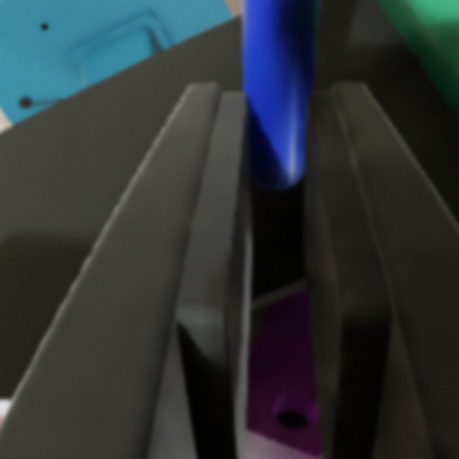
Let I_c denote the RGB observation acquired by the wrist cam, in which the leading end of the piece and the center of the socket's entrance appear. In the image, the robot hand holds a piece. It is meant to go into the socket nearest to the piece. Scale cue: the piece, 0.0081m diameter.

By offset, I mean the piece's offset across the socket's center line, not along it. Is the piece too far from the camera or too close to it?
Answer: Too far from the camera, by 2.1 mm.

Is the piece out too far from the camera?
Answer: Yes

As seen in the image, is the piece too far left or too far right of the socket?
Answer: Too far left

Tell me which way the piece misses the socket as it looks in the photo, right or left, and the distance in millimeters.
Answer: Left, 6.8 millimeters
